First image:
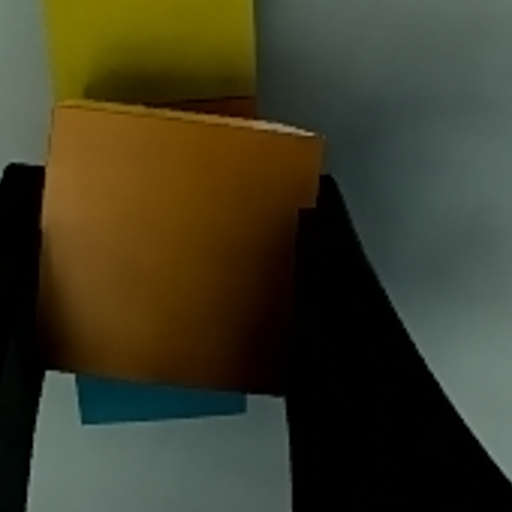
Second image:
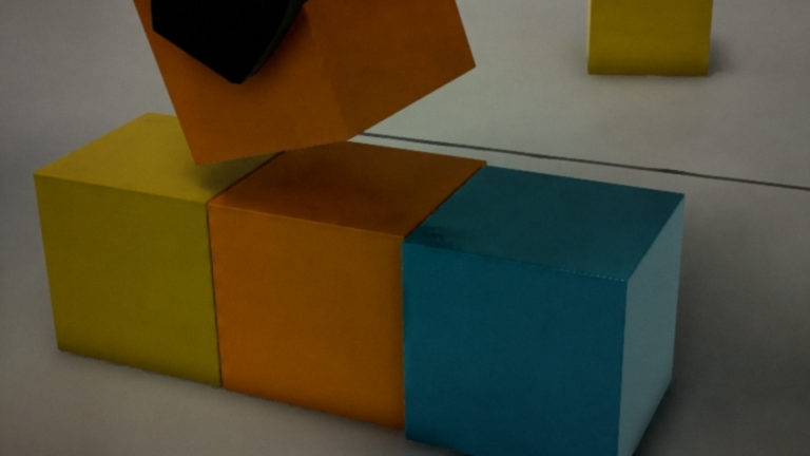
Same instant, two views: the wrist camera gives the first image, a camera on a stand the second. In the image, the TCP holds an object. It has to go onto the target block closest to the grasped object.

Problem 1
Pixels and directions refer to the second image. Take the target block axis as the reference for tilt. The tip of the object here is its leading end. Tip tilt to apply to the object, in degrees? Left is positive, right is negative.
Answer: +16.8°

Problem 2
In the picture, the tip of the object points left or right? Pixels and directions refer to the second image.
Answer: right

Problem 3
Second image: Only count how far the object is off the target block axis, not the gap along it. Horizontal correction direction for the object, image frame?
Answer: right

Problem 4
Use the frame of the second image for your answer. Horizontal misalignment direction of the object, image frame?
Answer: left

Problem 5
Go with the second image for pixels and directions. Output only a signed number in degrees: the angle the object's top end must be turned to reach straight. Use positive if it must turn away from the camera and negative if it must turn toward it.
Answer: -9.2

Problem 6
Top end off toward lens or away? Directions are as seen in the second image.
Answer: away

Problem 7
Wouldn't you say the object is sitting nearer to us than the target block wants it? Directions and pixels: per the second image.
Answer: No

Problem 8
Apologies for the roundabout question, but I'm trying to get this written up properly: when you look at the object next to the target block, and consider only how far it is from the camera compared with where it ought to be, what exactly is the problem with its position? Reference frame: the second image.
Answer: It's too far from the camera

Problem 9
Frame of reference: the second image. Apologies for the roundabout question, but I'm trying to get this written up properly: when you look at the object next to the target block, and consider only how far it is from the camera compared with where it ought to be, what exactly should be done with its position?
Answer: Move it closer to the camera
